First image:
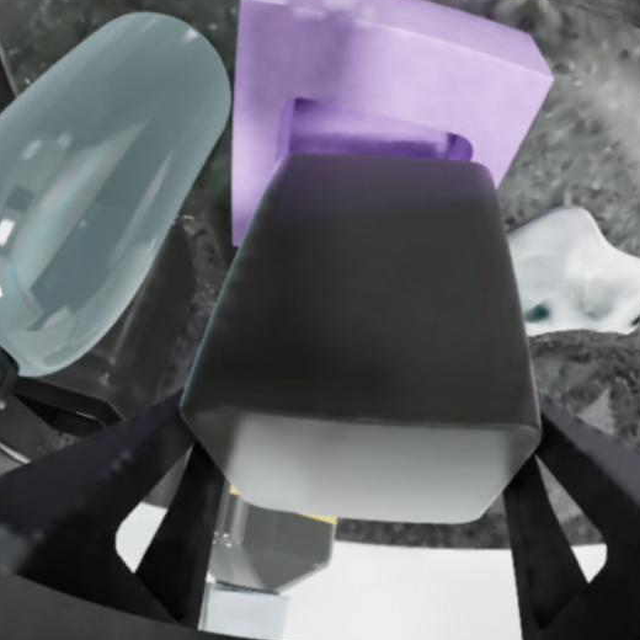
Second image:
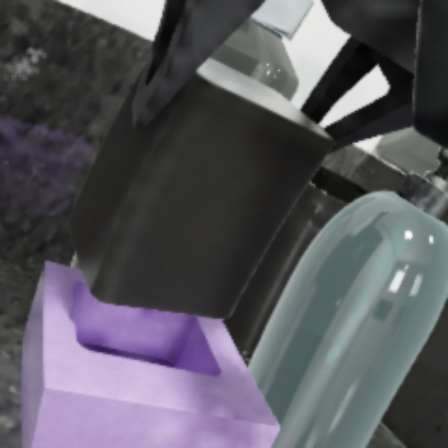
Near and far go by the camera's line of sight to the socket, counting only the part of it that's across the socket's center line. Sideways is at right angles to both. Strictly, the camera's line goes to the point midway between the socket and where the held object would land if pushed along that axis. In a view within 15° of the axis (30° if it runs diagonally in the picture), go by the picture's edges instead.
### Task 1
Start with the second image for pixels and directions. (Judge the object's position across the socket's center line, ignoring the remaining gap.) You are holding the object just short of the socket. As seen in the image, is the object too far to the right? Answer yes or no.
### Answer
No
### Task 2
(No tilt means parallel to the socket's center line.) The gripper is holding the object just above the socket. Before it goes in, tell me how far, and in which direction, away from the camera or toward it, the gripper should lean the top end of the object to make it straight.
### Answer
5 degrees, away from the camera
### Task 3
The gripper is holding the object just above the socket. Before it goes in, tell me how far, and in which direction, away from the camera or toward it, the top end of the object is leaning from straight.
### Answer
5 degrees, toward the camera
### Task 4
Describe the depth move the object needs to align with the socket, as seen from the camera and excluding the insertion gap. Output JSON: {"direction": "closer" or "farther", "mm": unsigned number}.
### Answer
{"direction": "farther", "mm": 3.5}
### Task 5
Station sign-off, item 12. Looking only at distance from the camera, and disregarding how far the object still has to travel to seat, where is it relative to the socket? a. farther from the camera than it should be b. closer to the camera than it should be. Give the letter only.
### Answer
b
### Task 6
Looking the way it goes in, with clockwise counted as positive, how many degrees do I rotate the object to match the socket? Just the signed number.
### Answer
+13
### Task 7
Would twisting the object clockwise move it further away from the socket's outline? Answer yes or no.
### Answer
No
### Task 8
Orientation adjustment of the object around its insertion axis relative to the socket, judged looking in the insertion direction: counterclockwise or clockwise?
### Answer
clockwise
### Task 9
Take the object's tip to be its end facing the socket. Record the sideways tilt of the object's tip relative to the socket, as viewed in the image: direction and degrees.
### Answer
Left, 2°
